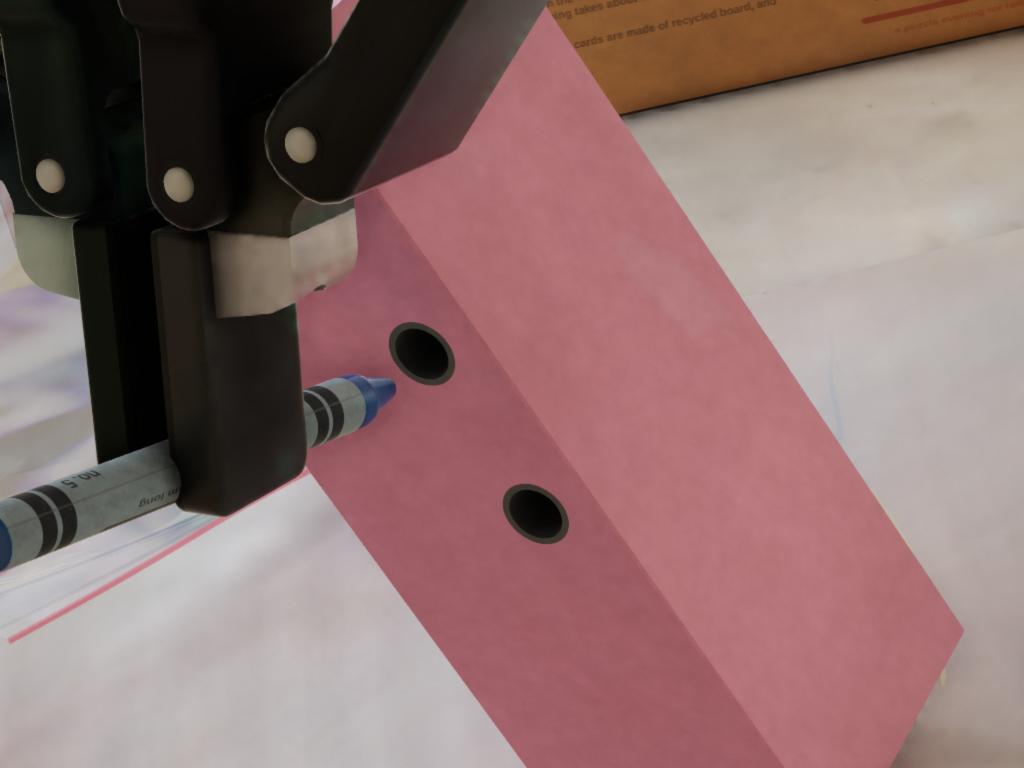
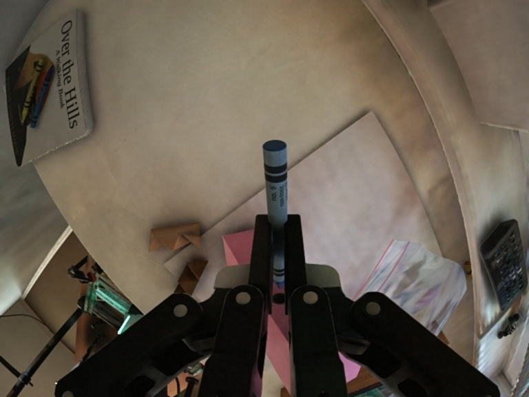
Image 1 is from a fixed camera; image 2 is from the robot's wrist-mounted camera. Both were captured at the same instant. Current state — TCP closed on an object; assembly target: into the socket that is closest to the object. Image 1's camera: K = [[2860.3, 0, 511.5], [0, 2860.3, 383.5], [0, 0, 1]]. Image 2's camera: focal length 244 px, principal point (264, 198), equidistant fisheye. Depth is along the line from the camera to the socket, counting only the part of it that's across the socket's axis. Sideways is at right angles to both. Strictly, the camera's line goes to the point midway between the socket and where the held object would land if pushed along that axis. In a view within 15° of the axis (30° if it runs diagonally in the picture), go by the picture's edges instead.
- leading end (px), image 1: (390, 387)
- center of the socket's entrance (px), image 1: (421, 354)
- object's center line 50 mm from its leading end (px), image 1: (189, 464)
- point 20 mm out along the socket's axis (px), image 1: (356, 428)
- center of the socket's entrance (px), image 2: (279, 298)
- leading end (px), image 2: (280, 287)
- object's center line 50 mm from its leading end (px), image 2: (278, 230)
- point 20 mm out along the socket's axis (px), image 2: (279, 272)
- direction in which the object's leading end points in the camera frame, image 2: [0.06, 0.77, 0.64]
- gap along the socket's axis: 9.4 mm
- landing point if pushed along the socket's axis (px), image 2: (280, 298)
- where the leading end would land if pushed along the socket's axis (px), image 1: (420, 352)

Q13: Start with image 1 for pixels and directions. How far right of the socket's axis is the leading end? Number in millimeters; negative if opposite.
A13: -0.3

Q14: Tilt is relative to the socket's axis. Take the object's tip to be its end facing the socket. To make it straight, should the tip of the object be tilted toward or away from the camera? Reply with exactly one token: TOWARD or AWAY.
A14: TOWARD

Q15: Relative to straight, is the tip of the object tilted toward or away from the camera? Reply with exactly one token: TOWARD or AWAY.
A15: AWAY
